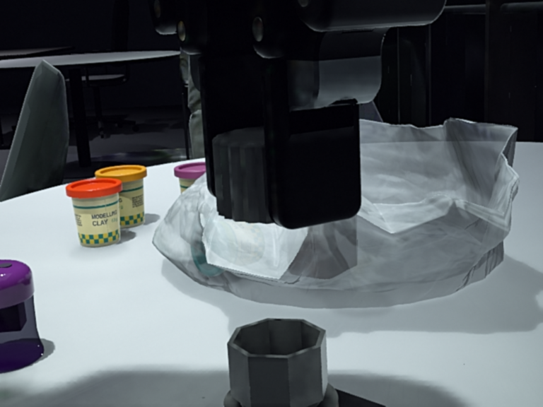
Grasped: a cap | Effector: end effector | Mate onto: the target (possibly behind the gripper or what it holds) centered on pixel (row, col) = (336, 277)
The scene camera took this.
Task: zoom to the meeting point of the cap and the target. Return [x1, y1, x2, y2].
[90, 90, 400, 400]
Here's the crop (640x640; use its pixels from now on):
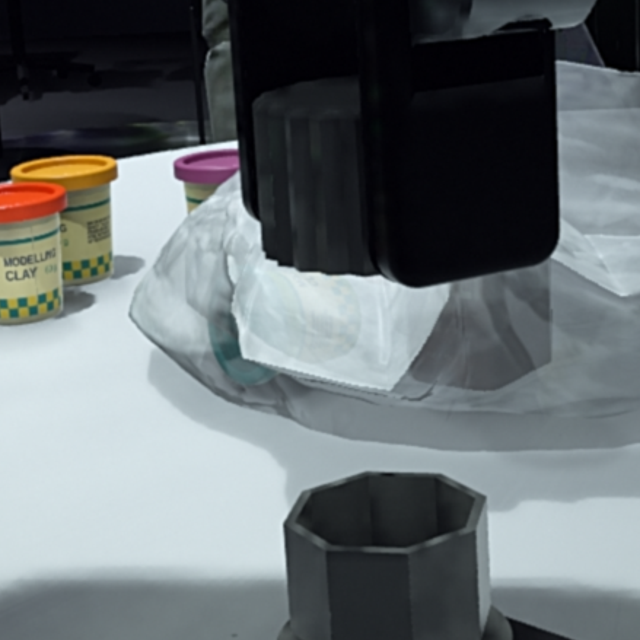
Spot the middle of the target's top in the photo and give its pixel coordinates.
(386, 509)
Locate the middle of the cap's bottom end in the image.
(396, 241)
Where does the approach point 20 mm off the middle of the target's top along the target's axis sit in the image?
(378, 366)
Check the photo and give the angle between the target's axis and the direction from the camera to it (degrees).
66°
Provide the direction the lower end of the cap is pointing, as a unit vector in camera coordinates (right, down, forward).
[0.06, 0.97, 0.23]
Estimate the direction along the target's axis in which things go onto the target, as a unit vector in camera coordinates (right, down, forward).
[0.05, 0.97, 0.24]
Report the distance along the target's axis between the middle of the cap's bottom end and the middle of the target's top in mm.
39 mm
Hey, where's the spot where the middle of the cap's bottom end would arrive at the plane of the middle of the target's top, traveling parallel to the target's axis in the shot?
(411, 532)
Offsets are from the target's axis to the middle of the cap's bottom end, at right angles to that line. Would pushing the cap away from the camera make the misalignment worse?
No
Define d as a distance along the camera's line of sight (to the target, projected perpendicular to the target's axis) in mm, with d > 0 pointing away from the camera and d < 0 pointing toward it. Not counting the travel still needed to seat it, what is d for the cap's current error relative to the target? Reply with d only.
-8
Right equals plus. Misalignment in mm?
3 mm
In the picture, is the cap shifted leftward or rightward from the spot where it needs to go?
It's shifted rightward.
